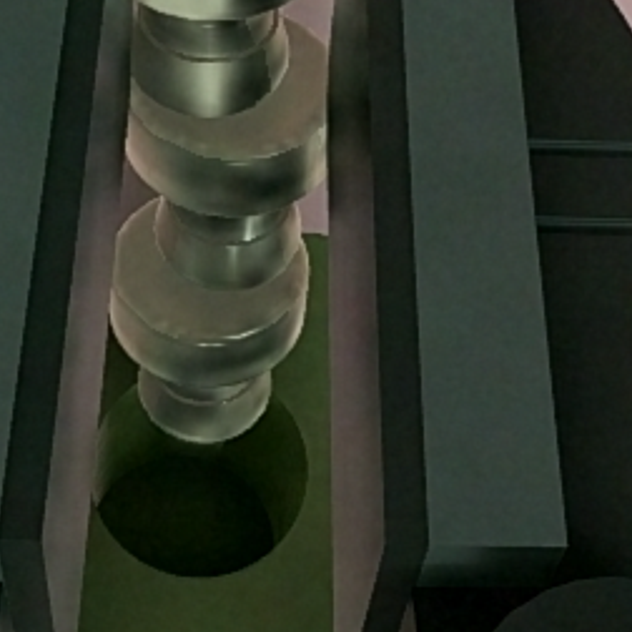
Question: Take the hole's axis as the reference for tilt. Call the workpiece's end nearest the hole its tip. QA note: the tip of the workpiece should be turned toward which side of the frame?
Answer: Left
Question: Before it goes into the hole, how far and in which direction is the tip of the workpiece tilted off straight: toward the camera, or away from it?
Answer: 12° toward the camera
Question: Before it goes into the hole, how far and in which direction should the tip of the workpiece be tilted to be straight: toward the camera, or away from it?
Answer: 12° away from the camera
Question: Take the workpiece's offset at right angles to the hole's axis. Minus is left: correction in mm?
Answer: 0.8 mm
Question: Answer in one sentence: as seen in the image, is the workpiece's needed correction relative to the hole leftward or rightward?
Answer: Its needed correction is rightward.
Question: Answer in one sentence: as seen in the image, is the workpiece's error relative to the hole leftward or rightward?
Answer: Its error is leftward.
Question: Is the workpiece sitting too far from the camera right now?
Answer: Yes
